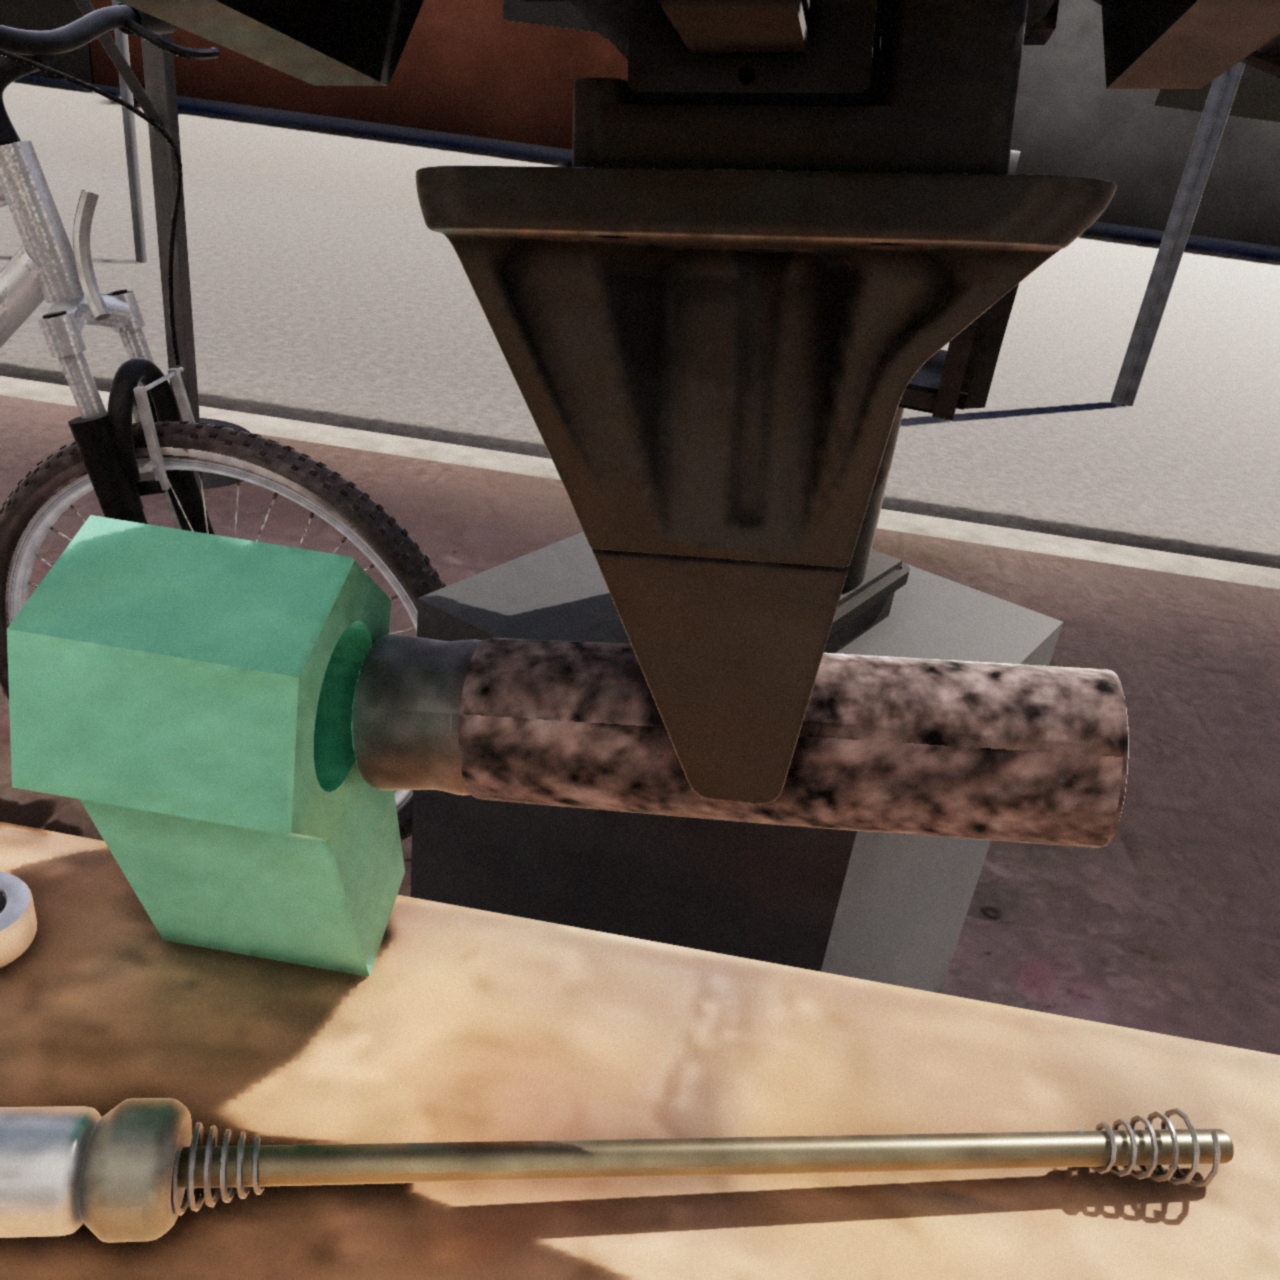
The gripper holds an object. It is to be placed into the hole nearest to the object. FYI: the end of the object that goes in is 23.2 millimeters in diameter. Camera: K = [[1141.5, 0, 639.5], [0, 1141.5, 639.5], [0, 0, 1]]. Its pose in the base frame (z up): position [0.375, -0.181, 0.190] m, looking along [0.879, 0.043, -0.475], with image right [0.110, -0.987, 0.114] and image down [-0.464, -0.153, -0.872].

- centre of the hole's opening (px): (345, 706)
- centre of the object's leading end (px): (379, 710)
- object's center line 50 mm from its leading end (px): (723, 735)
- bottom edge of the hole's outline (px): (329, 792)
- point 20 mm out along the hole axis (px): (488, 730)
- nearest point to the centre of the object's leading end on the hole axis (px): (361, 708)
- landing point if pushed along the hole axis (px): (363, 708)
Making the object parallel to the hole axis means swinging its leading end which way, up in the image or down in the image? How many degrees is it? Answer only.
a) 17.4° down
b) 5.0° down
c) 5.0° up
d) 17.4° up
c
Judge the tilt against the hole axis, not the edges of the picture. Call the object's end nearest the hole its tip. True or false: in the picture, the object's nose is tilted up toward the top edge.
False
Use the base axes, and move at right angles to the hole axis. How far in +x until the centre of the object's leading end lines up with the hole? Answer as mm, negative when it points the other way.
-7.4
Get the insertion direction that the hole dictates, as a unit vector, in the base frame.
[0.01, 1.00, 0.00]
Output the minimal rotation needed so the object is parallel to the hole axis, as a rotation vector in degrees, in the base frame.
[8, 0, 3]
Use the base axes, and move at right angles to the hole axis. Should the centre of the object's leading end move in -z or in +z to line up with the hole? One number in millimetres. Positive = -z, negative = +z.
-4.9
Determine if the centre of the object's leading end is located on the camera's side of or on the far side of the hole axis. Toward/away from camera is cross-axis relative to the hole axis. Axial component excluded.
far side
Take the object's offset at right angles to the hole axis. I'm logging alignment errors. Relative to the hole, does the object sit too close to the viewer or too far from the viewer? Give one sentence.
It sits too far from the viewer.
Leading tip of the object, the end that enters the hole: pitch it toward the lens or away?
Toward the lens
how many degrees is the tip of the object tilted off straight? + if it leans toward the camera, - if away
-7.4°
